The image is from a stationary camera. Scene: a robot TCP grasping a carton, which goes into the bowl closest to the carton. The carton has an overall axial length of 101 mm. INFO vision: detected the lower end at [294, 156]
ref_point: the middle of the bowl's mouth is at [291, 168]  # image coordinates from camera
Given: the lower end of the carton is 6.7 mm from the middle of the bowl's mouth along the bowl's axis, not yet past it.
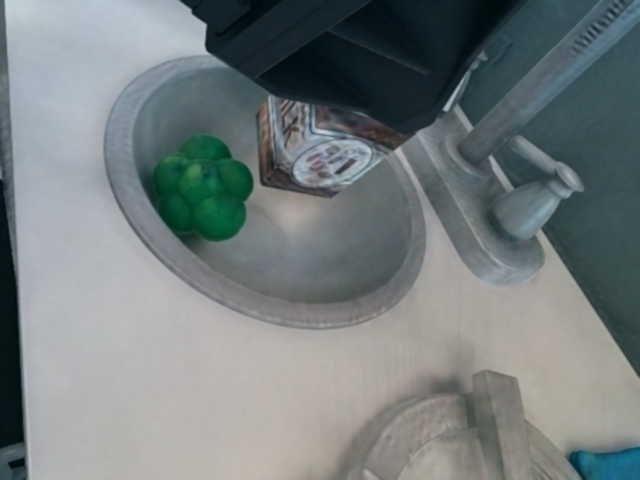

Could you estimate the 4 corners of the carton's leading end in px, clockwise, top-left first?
[255, 112], [323, 131], [332, 199], [260, 185]
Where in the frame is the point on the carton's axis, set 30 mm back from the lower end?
[330, 120]
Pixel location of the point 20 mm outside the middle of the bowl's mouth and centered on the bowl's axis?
[309, 139]
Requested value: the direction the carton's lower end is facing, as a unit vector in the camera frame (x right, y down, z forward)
[-0.53, 0.34, 0.77]
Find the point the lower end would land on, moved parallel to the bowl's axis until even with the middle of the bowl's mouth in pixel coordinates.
[289, 165]
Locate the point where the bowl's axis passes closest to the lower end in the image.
[296, 159]
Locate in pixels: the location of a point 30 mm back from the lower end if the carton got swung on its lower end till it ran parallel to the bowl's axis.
[324, 107]
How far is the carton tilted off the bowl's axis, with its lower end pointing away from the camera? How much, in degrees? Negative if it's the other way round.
8
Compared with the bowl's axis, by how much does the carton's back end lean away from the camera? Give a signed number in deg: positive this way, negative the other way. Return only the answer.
-8
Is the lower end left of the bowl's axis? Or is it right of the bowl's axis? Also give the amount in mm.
left, 1.6 mm
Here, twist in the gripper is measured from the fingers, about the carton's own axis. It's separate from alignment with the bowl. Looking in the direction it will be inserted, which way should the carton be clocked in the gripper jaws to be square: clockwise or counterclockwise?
Clockwise
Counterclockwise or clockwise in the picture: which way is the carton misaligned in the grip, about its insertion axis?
counterclockwise
